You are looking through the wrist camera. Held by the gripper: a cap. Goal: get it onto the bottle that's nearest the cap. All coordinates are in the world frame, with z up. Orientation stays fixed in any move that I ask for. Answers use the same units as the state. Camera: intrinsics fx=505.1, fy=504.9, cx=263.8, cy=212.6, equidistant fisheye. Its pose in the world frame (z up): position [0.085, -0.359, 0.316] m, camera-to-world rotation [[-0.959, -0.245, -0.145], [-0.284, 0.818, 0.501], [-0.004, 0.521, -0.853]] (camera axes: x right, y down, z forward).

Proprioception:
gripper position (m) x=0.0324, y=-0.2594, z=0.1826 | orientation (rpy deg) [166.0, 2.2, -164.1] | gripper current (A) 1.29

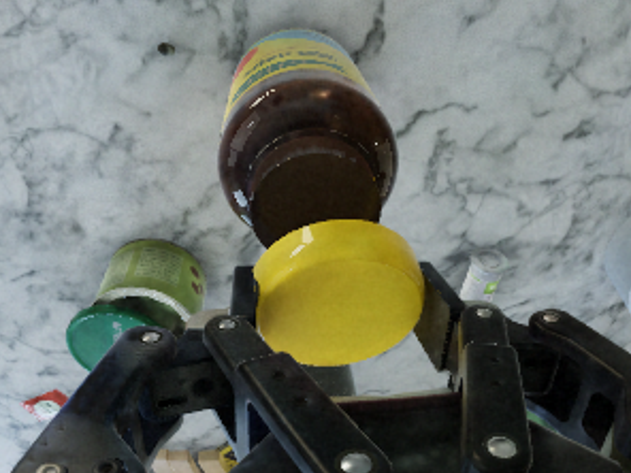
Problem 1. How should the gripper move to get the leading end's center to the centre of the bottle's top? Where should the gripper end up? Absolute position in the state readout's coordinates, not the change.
x=0.0389, y=-0.2667, z=0.1522
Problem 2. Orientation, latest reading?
[166.0, 2.2, -164.1]
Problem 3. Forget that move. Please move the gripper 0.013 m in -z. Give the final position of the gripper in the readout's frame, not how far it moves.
x=0.0324, y=-0.2594, z=0.1696
